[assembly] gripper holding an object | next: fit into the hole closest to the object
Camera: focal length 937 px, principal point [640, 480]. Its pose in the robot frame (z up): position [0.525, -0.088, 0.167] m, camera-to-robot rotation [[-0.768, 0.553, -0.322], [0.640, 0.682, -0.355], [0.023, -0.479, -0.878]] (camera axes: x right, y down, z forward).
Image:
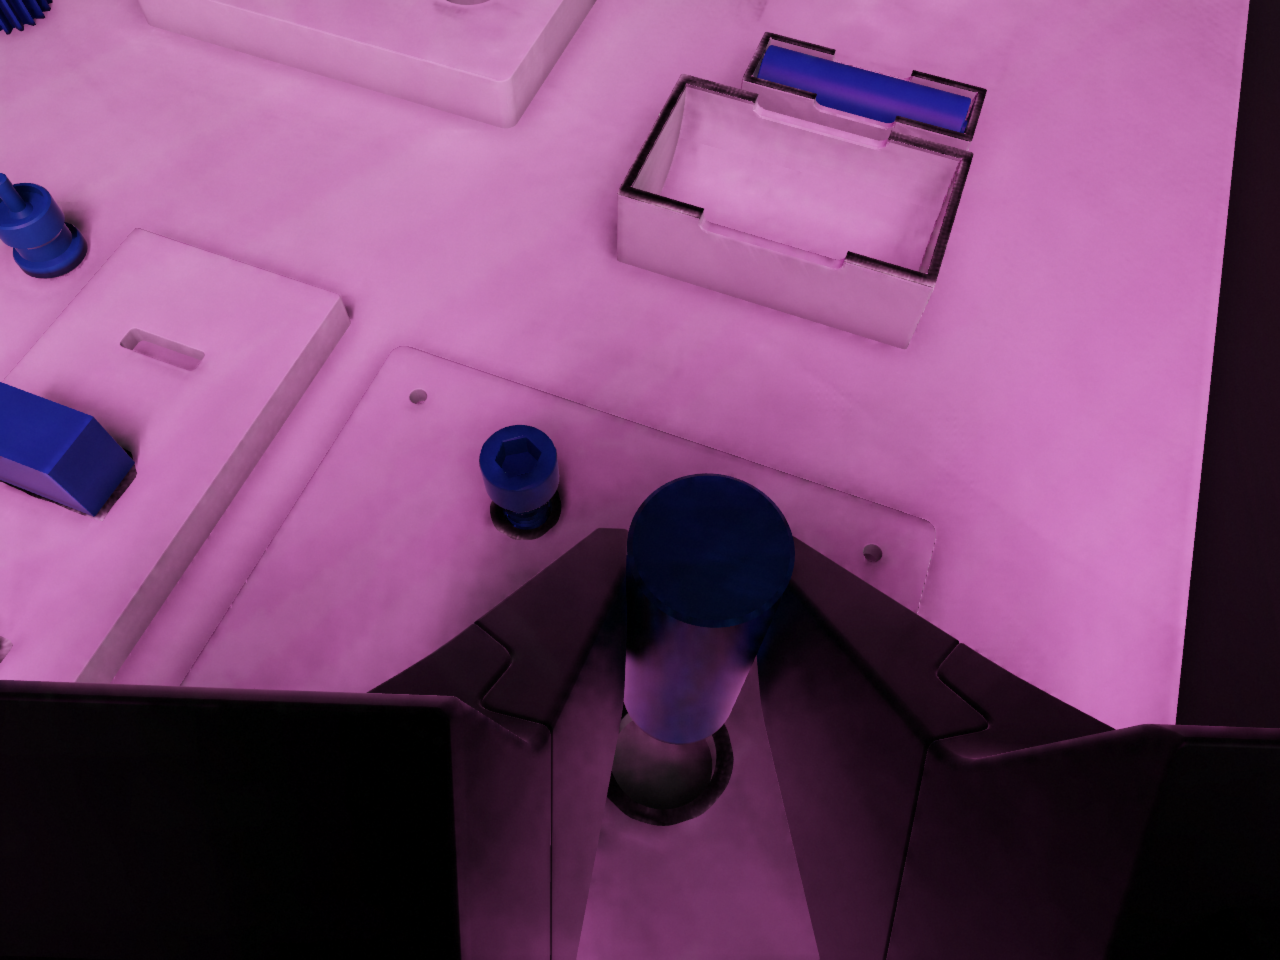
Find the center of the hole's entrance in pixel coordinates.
[662, 753]
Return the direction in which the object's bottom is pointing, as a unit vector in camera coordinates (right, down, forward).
[-0.03, 0.47, 0.88]
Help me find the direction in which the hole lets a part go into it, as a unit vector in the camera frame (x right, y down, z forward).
[-0.02, 0.48, 0.88]
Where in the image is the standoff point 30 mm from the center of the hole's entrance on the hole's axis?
[673, 702]
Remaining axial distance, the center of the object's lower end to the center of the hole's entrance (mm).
Hard to tell from nearly end-on: roughly 9 to 26 mm. A side view would settle it.
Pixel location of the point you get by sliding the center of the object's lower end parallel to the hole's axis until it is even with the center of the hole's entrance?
[670, 725]
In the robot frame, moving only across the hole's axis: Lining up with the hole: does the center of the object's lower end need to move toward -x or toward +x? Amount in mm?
+x, 3.9 mm
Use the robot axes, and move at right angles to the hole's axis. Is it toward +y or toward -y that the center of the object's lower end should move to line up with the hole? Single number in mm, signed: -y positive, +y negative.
-2.6
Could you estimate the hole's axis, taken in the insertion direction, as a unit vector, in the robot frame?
[0.00, 0.00, -1.00]
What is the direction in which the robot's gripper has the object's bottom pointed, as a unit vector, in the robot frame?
[0.00, -0.01, -1.00]
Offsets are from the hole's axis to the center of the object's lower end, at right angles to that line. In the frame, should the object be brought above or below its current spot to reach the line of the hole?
Below
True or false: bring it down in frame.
True
